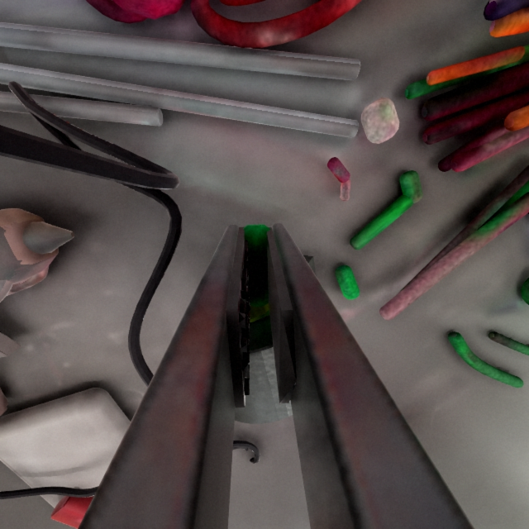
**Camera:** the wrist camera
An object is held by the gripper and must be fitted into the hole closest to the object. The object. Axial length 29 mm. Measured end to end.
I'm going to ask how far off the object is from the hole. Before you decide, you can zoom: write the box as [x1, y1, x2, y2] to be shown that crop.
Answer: [190, 210, 360, 380]
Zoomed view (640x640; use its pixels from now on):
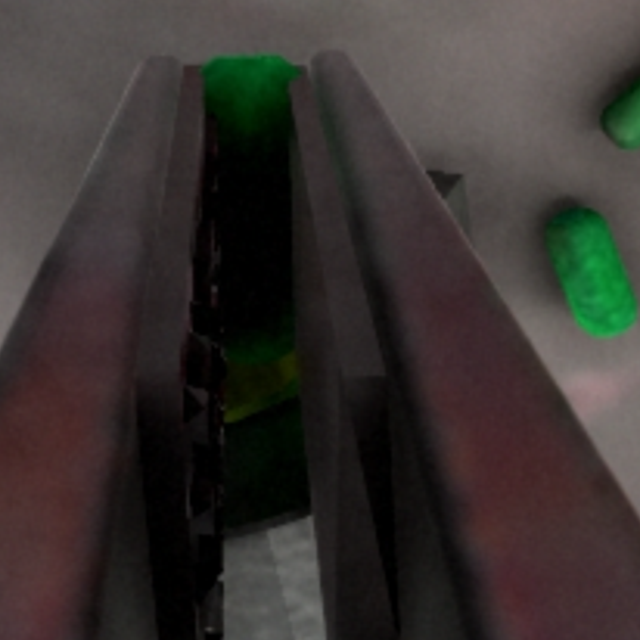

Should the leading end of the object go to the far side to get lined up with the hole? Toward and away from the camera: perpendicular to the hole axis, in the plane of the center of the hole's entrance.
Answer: yes

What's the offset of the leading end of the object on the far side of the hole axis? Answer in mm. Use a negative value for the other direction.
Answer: -3.6

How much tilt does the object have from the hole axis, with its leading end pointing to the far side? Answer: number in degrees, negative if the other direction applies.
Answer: -6.9

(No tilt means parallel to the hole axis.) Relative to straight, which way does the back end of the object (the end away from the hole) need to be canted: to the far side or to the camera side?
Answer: Camera side

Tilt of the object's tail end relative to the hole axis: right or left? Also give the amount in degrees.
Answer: right, 11.4 deg
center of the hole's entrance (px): (228, 365)
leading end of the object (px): (256, 352)
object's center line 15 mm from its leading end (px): (251, 202)
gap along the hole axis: 2.7 mm
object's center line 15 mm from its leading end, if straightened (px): (221, 212)
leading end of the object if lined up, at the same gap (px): (222, 342)
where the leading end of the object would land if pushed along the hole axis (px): (262, 375)
